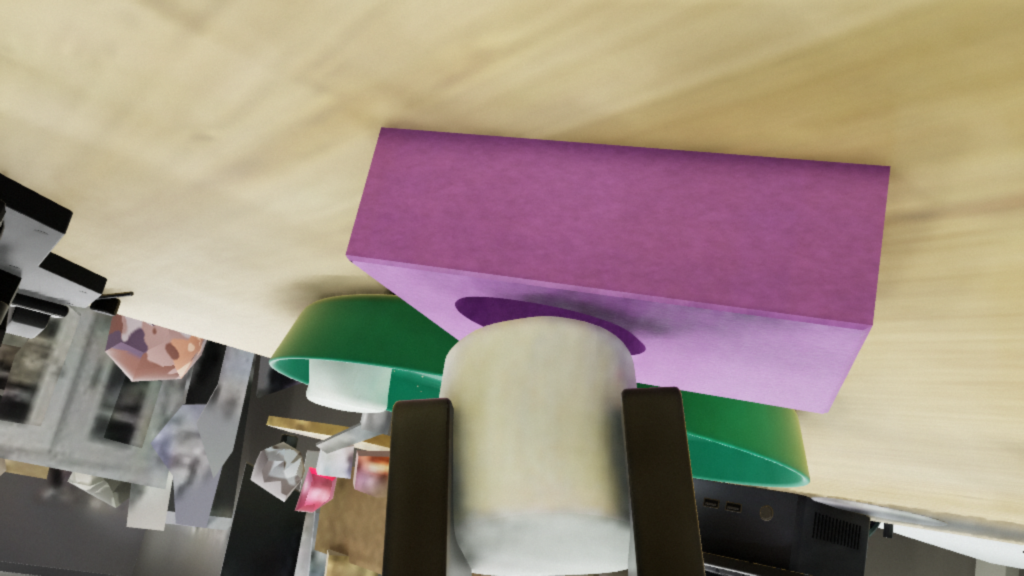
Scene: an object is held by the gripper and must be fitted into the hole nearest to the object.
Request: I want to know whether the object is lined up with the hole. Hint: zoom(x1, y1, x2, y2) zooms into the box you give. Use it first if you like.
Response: zoom(290, 166, 700, 576)
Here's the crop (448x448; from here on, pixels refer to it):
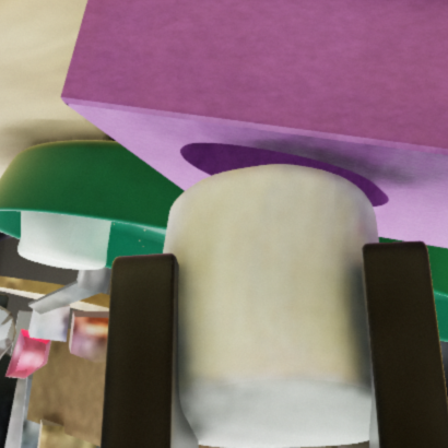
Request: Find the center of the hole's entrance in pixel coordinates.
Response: (282, 177)
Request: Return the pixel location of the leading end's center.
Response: (274, 209)
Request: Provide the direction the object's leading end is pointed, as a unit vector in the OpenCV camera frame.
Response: [0.00, -0.84, 0.55]
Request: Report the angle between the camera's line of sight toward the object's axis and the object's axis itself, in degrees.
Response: 62 deg
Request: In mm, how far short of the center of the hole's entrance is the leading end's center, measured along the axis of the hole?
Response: 6.4 mm
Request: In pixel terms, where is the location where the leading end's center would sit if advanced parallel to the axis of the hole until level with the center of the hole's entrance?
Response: (283, 164)
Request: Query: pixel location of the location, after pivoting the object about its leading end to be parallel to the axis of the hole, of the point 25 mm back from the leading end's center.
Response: (234, 397)
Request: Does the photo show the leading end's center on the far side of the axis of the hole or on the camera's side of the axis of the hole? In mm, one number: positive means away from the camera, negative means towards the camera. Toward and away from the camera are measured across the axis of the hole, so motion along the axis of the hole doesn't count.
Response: -9.0
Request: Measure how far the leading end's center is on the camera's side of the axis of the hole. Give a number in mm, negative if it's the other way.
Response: 9.0
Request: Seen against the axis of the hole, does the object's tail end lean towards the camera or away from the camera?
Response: Towards
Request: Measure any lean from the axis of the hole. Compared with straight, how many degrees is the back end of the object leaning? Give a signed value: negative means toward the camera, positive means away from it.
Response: -19°
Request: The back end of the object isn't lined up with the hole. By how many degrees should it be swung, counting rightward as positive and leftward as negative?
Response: -12°
